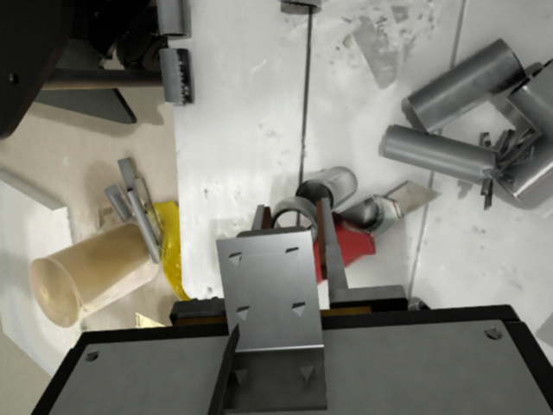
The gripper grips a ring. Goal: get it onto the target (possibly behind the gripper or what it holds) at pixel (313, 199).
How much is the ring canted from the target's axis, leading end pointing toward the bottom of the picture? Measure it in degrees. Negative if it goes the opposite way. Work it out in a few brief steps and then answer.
Leading end at [295, 216]
10 mm back along its center line: [294, 223]
If it were straight, that would be at [288, 221]
The difference has a component of 1.0 px toward the bottom of the picture
At about 1.7 px/mm, that's 1.0 / 1.7 = 0.6 mm
Its back end leans asin(0.6 / 10) = 3° that way, so its leading end points toward the top of the picture
Answer: -3
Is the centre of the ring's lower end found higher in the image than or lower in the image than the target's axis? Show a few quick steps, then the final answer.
Leading end at [295, 216], target at [313, 199]
Gap along the axis ≈ 17.7 mm
Pushed straight on, it lands at [307, 207]
Its miss has a component of 8.7 px toward the bottom of the picture
Scale that way ≈ 1.56 px/mm
Offset = 8.7 / 1.56 = 5.6 mm
Answer: lower
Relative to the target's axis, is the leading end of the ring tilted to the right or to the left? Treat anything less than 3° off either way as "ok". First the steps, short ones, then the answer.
Leading end at [295, 216]
10 mm back along its center line: [294, 223]
If it were straight, that would be at [288, 221]
The difference has a component of 5.9 px to the right
At about 1.68 px/mm, that's 5.9 / 1.68 = 3.5 mm
Its back end leans asin(3.5 / 10) = 20° that way, so its leading end points to the left
Answer: left
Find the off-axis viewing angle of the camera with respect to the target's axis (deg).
26°
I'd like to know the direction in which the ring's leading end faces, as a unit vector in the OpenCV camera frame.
[0.09, -0.37, 0.93]
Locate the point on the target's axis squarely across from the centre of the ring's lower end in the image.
[302, 208]
